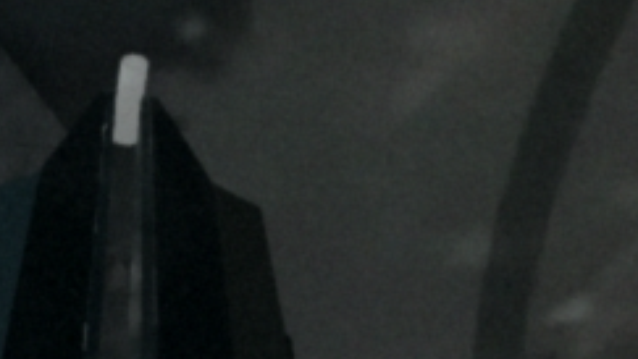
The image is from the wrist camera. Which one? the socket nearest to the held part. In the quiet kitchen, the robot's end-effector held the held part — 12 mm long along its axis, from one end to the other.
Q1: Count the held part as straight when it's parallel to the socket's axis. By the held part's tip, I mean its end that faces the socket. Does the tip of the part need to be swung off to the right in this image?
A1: No.

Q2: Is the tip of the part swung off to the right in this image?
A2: Yes.

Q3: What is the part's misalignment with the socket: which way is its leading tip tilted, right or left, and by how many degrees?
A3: Right, 6 degrees

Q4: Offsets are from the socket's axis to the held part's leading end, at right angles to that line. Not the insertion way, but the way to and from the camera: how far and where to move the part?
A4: 2.3 mm farther from the camera

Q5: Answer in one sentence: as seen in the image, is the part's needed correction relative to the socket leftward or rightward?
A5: Its needed correction is rightward.

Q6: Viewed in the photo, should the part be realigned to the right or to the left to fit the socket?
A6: Right
